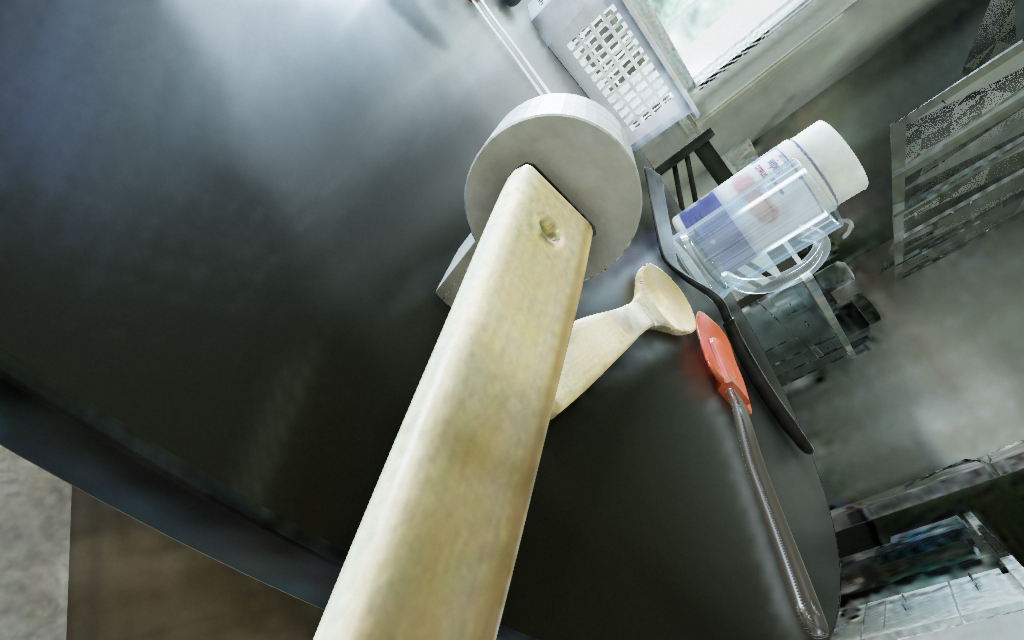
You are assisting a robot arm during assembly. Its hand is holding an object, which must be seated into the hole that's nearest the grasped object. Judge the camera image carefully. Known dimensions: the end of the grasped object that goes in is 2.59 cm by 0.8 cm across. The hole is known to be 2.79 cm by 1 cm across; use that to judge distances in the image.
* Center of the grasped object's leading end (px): (553, 199)
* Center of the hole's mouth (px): (551, 208)
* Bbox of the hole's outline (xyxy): [500, 156, 600, 255]
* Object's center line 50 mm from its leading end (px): (500, 348)
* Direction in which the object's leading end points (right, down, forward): [0.25, -0.72, 0.65]
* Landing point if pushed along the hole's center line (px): (554, 193)
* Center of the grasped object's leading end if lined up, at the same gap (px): (549, 214)
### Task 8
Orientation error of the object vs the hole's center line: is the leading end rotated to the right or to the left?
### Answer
Right
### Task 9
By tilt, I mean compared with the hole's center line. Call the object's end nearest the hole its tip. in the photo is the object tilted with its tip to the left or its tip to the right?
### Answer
right
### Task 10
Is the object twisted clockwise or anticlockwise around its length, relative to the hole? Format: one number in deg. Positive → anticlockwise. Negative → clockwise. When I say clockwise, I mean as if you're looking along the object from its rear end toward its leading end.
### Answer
0
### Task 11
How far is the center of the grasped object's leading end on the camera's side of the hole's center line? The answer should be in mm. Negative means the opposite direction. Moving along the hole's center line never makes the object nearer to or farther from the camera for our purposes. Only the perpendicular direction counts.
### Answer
4
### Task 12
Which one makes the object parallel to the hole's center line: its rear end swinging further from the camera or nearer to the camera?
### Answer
Nearer
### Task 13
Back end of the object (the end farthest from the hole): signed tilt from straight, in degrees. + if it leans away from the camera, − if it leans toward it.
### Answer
17°
